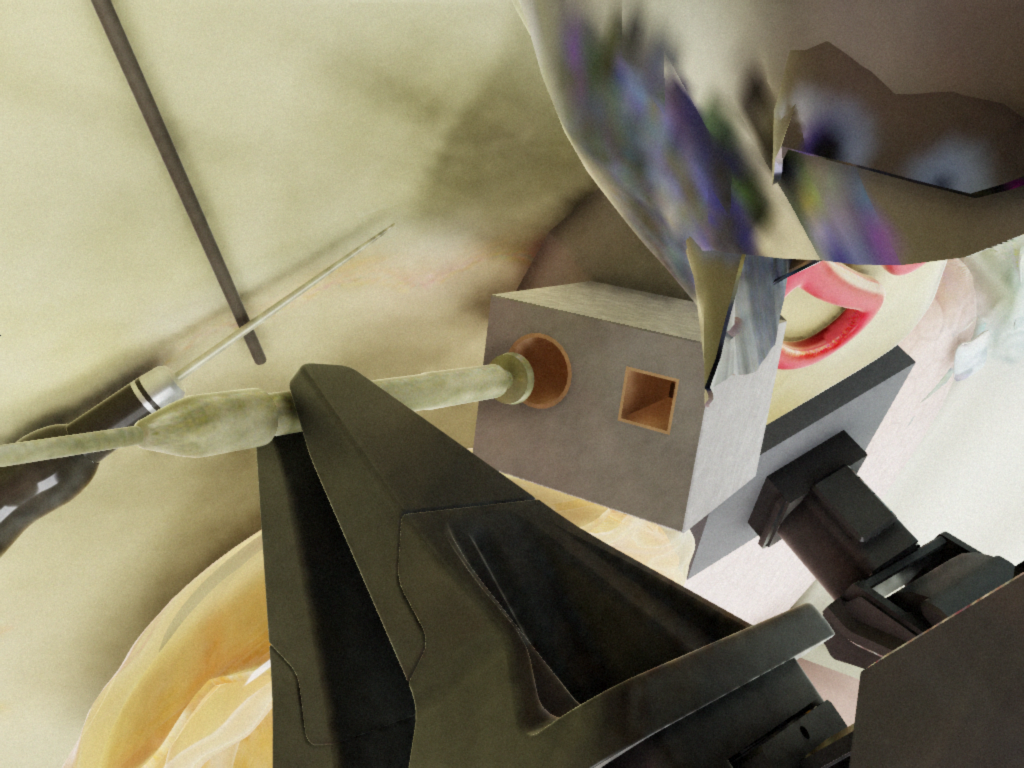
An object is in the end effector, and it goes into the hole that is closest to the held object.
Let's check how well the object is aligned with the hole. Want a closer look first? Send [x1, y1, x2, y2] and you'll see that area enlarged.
[400, 300, 600, 500]
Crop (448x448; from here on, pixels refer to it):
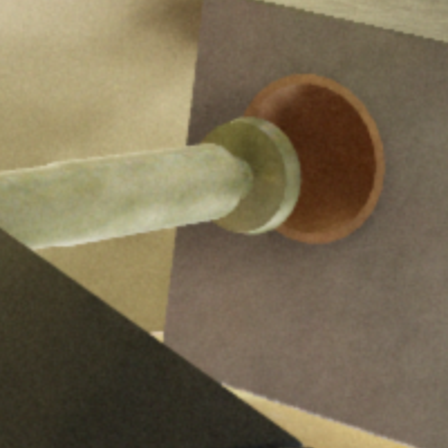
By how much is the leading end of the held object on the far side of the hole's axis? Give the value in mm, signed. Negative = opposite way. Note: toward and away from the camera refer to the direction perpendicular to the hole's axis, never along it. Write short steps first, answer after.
Leading end at (261, 173), hole at (308, 159)
Gap along the axis ≈ 5.3 mm
Pushed straight in, it lands at (290, 165)
Its miss has a component of 19.7 px further from the camera
Scale that way ≈ 9.07 px/mm
Offset = 19.7 / 9.07 = 2.2 mm
Answer: 2.2
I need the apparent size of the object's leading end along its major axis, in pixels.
111
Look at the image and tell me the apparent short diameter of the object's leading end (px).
93
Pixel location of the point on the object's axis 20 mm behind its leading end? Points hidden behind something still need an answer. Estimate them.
(136, 192)
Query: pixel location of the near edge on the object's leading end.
(306, 160)
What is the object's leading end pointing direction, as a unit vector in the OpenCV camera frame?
[0.53, -0.09, 0.84]
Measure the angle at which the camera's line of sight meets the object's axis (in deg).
32
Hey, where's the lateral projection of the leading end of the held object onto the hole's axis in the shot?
(280, 167)
